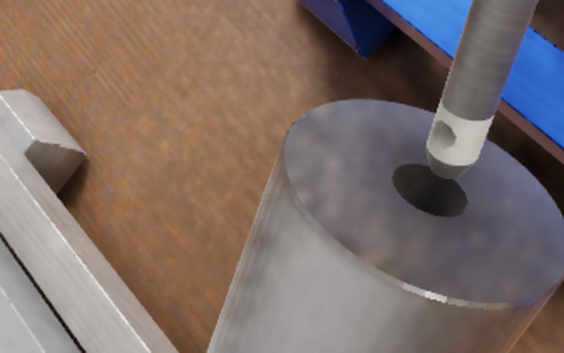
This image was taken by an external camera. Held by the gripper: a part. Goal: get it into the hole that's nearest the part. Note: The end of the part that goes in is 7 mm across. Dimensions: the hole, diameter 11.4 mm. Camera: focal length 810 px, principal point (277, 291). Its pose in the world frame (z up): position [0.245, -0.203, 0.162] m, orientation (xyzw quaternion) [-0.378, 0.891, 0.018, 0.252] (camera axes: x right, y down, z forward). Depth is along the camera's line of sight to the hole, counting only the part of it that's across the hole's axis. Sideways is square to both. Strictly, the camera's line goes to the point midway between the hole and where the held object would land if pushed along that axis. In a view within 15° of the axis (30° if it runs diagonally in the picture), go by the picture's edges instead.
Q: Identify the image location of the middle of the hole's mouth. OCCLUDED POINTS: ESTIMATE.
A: (430, 189)
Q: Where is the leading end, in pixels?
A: (445, 169)
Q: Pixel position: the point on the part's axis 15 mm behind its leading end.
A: (479, 73)
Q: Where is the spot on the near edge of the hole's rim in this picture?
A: (419, 209)
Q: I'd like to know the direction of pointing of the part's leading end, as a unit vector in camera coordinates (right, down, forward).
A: [-0.12, 0.67, 0.73]
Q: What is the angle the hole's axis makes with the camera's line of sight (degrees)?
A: 58
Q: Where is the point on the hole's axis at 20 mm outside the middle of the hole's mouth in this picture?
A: (497, 65)
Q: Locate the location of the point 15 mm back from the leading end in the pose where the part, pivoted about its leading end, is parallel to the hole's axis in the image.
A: (496, 74)
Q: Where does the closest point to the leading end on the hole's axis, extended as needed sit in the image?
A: (442, 166)
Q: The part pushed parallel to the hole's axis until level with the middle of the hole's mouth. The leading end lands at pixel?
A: (432, 192)
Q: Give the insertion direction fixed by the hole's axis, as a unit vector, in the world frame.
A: [0.00, 0.82, -0.57]
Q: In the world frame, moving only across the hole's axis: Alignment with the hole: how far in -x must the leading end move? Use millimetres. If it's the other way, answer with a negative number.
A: -0.6
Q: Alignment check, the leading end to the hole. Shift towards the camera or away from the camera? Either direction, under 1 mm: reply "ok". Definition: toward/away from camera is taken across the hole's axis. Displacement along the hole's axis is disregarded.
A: ok
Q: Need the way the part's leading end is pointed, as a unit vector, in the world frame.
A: [-0.07, 0.72, -0.69]
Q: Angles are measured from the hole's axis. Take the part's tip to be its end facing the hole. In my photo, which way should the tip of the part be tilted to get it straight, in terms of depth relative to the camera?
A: Toward the camera
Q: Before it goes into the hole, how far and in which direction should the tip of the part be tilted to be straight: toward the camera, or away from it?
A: 6° toward the camera
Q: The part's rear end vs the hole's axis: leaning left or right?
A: Left
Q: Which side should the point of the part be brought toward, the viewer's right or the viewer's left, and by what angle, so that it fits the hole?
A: The viewer's left, 8°
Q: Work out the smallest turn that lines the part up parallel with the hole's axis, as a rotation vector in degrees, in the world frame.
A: [9, -2, -3]
